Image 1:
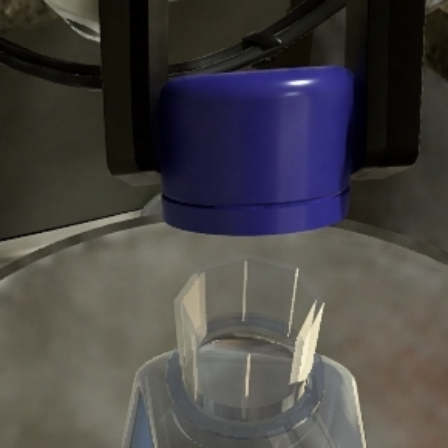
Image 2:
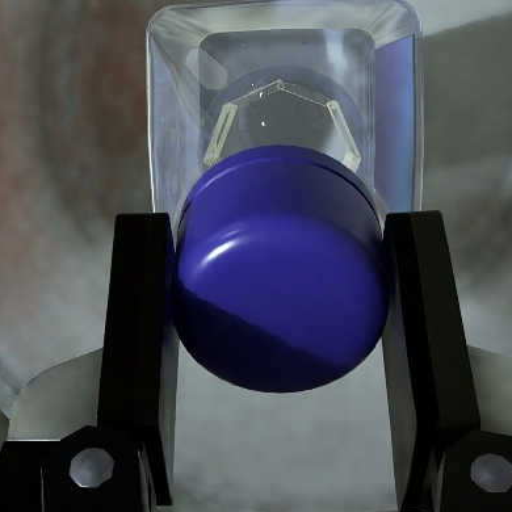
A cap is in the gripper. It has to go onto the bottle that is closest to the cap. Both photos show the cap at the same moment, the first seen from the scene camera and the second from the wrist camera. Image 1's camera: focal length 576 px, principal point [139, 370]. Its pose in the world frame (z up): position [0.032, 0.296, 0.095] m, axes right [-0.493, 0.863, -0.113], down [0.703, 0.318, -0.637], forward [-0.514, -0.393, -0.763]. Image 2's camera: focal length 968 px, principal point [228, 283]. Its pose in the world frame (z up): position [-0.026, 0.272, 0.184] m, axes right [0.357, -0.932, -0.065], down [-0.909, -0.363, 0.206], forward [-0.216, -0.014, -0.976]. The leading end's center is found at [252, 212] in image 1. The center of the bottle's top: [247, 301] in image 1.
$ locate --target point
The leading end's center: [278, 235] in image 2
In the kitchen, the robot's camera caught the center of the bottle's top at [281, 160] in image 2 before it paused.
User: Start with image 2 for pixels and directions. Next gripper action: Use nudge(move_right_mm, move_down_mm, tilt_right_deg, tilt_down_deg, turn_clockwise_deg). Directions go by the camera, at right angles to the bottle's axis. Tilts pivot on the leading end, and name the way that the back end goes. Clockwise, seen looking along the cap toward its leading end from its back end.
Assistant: nudge(0.1, -10.9, -1, -23, 0)
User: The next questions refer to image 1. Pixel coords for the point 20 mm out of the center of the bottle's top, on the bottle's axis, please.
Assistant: [251, 205]
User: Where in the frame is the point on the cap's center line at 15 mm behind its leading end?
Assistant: [254, 119]
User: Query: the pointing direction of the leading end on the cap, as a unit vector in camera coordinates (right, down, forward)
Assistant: [0.07, 0.88, 0.46]
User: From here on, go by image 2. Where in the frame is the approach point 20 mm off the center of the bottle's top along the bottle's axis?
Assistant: [279, 171]
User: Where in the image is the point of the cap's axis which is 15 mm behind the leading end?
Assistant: [279, 290]
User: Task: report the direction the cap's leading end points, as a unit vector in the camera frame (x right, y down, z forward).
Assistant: [0.04, -0.57, 0.82]
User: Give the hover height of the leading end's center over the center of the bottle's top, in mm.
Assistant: 11 mm
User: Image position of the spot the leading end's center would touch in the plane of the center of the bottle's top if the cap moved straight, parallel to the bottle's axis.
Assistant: [279, 225]
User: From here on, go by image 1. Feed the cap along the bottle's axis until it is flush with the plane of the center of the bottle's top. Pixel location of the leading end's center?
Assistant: [250, 261]
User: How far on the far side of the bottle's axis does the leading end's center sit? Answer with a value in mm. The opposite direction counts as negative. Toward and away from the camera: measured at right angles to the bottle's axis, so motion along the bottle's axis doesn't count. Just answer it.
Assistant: 11
